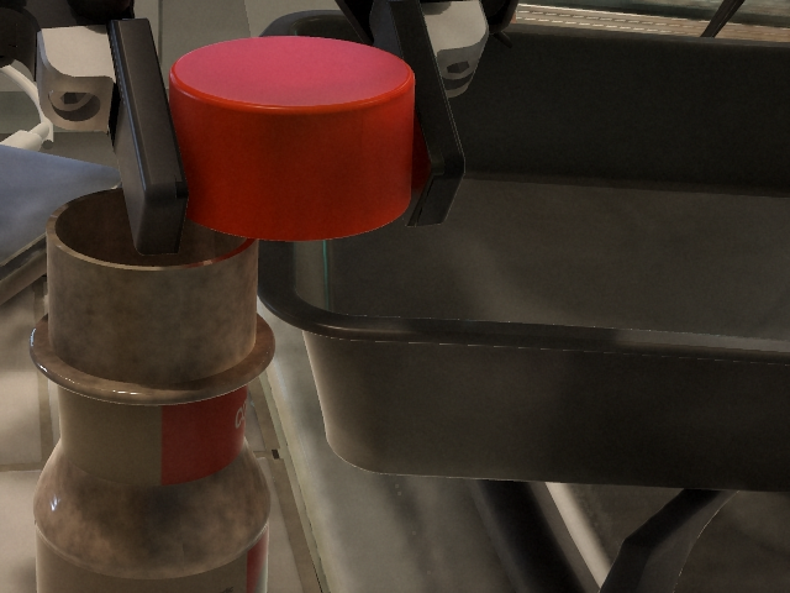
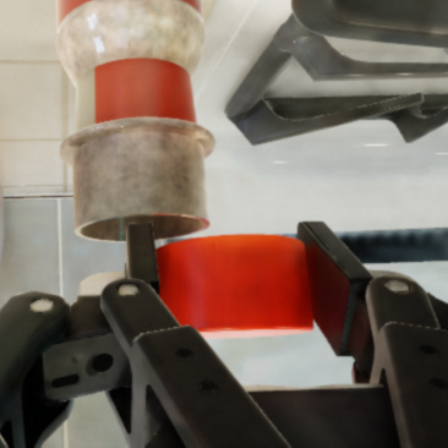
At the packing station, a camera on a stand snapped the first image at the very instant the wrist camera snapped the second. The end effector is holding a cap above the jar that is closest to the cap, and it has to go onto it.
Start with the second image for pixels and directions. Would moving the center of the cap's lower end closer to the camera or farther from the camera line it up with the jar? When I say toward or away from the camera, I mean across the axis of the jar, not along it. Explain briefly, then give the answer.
The second image: leading end at [226, 250], jar at [142, 229]
The first image: leading end at [291, 196], jar at [153, 226]
Let g be the gap along the axis, d the offset away from the second image's camera, and s the offset to the right in the second image
s ≈ 23.0 mm
In the second image it looks 7.3 mm out along the axis: 0.98 g + 0.2 d - 0.01 s = 7.3
In the first image it looks 5.5 mm out along the axis: 0.92 g - 0.38 d + 0.12 s = 5.5
Solving: g = 6.1 mm, d = 7.6 mm
=> closer
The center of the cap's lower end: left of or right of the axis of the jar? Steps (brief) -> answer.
Leading end at [226, 250], jar at [142, 229]
Gap along the axis ≈ 6.1 mm
Pushed straight on, it lands at [224, 229]
Its miss has a component of 81.8 px right
Scale that way ≈ 3.56 px/mm
Offset = 81.8 / 3.56 = 23.0 mm
=> right
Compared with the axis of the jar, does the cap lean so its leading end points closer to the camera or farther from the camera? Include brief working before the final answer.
If it were straight, the cap would be seen about 81° from end-on
It's seen about 79° from end-on
Its rear end leans 81 - 79 = 2° closer to the camera, so its leading end points farther from the camera
=> farther
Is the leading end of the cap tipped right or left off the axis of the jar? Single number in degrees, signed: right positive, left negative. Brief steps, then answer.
Leading end at [226, 250]
20 mm back along its center line: [231, 321]
If it were straight, that would be at [233, 321]
The difference has a component of 1.2 px left
At about 3.68 px/mm, that's 1.2 / 3.68 = 0.3 mm
Its rear end leans asin(0.3 / 20) = 1° that way, so its leading end points right
=> 1
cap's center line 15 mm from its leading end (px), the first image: [292, 116]
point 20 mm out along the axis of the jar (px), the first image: [153, 120]
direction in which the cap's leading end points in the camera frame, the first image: [-0.03, 0.91, 0.41]
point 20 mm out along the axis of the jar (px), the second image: [146, 301]
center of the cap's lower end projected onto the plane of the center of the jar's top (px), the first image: [290, 227]
